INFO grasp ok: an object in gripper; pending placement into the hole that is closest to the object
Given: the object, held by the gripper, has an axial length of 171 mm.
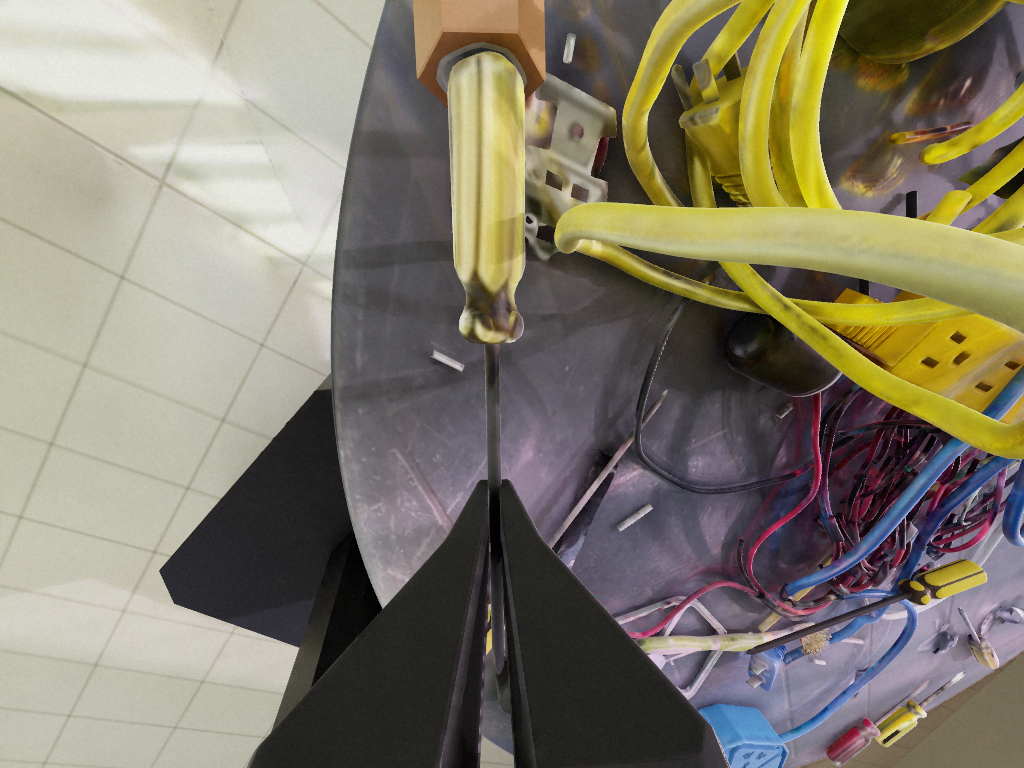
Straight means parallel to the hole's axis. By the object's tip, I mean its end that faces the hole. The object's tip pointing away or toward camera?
toward
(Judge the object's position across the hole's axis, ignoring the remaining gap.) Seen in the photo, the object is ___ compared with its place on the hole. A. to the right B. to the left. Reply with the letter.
A
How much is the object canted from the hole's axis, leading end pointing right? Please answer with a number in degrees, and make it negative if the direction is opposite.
0.7
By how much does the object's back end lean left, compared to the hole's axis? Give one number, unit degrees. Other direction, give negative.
0.7
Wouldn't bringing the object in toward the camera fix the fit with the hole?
No
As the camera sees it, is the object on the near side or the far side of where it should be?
the near side
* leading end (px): (485, 66)
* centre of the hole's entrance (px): (482, 80)
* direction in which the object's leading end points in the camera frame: [-0.01, -0.98, -0.18]
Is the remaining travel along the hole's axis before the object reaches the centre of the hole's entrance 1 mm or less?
yes
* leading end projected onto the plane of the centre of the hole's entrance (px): (485, 64)
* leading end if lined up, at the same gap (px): (482, 81)
